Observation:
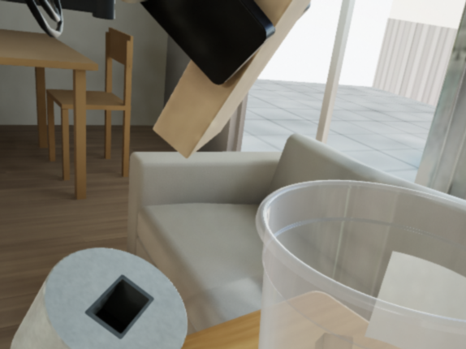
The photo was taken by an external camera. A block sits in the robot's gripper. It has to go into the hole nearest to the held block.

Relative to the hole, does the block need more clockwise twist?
No.
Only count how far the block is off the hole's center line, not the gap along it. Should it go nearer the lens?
Yes
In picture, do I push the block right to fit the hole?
Yes
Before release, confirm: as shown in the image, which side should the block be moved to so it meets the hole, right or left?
Right
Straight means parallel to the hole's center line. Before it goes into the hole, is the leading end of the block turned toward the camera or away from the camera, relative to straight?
away
